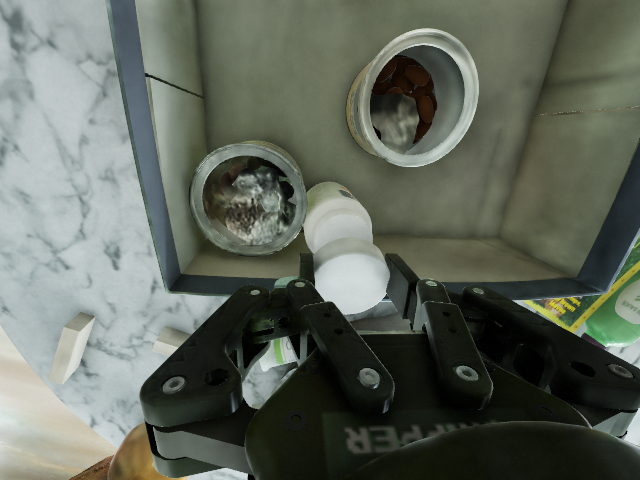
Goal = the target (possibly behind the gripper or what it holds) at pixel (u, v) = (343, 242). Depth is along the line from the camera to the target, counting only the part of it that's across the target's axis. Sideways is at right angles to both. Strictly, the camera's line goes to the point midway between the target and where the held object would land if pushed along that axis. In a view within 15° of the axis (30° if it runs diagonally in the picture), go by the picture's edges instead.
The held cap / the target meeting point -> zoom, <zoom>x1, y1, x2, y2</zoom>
<zoom>260, 180, 400, 320</zoom>
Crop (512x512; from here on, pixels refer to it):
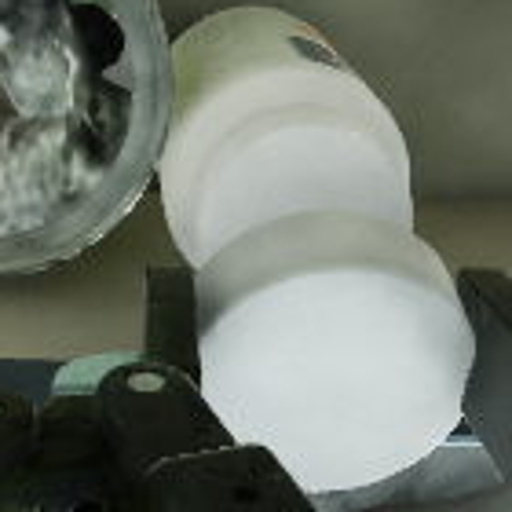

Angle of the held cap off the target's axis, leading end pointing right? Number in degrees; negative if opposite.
6

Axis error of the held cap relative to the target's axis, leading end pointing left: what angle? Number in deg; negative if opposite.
-6

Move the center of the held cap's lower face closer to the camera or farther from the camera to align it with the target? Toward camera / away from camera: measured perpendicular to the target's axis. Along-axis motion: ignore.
closer

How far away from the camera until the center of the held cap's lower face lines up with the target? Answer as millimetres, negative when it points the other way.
-6.1

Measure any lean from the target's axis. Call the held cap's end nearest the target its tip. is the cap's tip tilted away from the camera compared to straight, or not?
no

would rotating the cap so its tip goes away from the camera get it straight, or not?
yes
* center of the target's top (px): (306, 229)
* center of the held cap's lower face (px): (316, 326)
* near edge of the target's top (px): (265, 132)
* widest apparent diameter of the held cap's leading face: 280 px
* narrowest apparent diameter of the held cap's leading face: 216 px
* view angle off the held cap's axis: 40°
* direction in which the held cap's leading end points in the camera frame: [-0.06, -0.54, 0.84]
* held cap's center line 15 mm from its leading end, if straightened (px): (333, 371)
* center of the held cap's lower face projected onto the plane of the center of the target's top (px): (292, 267)
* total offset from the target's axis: 8.0 mm
